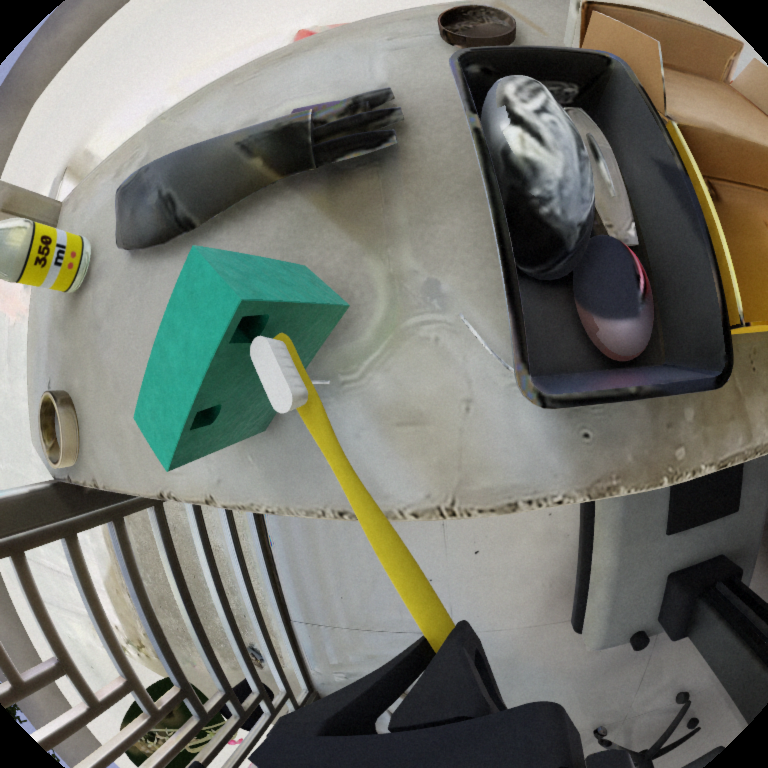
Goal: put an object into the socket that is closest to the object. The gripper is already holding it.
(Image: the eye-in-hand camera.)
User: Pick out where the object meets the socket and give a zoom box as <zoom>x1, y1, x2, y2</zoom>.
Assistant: <zoom>200, 230, 410, 440</zoom>
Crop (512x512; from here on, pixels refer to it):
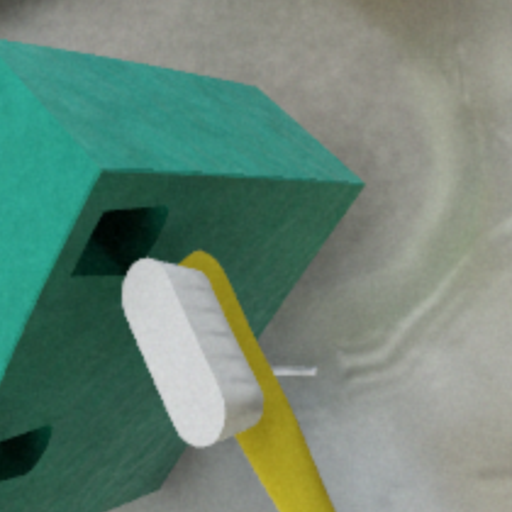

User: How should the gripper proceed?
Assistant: Swing the object's rear end 16 degrees right and 2 degrees to the near side, pivoting on its leading end. Move the object 2.6 mm left. Then slide it straight in.

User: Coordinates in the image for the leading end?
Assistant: (163, 262)

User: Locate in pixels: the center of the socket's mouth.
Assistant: (123, 242)

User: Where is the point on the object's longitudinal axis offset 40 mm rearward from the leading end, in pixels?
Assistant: (275, 496)

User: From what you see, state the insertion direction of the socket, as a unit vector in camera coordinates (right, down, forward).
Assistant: [-0.71, -0.68, 0.17]

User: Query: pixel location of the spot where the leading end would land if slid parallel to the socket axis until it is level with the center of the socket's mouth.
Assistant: (135, 231)

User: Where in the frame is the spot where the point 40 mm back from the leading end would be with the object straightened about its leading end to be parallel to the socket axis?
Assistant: (339, 447)
